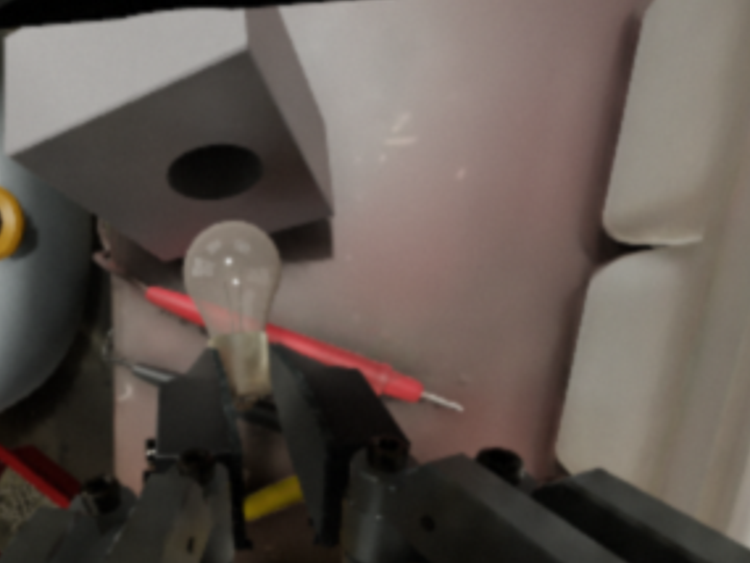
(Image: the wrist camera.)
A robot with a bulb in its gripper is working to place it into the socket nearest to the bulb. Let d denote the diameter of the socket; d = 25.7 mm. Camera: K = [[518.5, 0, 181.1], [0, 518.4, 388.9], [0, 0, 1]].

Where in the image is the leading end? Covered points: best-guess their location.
[227, 224]
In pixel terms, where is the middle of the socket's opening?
[214, 174]
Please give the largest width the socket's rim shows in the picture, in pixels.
97 px
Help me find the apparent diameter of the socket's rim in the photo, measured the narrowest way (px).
55 px
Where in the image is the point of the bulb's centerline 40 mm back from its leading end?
[241, 377]
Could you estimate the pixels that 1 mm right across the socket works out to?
3.8
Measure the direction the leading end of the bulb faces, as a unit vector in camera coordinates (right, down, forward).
[-0.09, -1.00, 0.03]
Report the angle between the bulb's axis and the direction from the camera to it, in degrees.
71°
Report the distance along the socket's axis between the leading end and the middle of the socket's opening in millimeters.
15 mm
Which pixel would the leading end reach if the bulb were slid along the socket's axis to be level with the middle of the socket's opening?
[223, 171]
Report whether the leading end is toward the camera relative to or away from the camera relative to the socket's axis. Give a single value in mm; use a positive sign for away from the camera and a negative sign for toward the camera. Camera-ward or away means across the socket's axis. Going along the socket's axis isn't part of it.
-1
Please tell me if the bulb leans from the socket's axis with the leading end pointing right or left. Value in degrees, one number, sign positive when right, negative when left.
-1
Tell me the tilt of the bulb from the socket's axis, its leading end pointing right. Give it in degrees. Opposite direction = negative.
-1
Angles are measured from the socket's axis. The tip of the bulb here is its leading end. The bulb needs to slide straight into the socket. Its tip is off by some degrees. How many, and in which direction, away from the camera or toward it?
8 degrees, toward the camera.
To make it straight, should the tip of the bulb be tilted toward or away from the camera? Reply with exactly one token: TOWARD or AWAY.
AWAY
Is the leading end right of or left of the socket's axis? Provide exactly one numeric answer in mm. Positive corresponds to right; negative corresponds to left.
2
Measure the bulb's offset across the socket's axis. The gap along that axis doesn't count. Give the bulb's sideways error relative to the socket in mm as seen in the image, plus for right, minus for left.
+2 mm
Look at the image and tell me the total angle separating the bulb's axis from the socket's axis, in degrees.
8°
